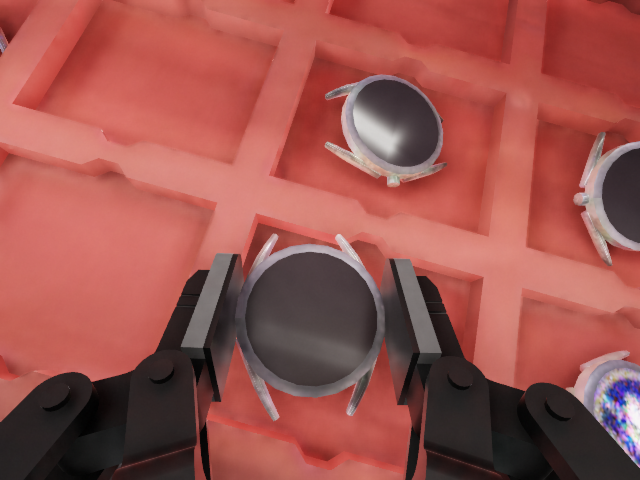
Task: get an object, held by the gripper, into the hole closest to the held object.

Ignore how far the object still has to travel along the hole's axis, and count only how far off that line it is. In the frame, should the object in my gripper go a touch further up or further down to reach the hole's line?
down

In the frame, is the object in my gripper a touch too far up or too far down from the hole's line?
up

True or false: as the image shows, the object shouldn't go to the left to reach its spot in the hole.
True

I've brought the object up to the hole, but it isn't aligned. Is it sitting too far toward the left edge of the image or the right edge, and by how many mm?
The left edge, 14.4 mm

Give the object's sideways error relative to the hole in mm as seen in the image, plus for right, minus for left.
-14.4 mm
